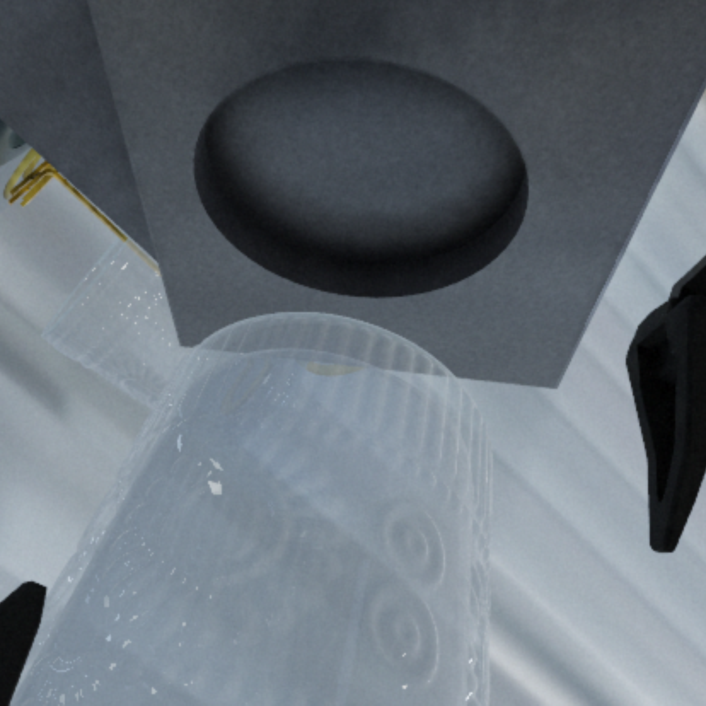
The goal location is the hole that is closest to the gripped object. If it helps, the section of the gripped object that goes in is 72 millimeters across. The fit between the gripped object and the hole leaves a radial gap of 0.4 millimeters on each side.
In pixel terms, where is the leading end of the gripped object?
(330, 420)
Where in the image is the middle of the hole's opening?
(358, 197)
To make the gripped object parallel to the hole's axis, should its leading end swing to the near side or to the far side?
Near side
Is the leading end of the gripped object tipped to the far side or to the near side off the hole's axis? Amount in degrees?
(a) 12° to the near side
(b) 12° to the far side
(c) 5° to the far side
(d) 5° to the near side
b
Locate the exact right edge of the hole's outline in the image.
(522, 221)
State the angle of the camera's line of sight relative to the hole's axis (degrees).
46
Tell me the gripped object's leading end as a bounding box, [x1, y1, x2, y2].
[188, 307, 481, 510]
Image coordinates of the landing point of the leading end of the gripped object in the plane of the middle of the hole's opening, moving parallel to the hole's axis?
(350, 284)
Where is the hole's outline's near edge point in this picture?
(377, 59)
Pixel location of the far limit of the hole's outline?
(344, 295)
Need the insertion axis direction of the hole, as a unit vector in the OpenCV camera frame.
[0.12, -0.80, 0.59]
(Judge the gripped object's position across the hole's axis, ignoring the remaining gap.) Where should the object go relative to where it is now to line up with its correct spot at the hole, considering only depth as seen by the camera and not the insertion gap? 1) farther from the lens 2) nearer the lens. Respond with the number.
2
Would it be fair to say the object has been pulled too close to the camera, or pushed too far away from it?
pushed
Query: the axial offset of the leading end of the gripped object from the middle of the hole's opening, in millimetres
38.5
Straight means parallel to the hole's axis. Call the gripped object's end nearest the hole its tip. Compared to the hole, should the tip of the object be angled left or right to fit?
Left.
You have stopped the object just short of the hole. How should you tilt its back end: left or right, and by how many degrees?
Right, 6°
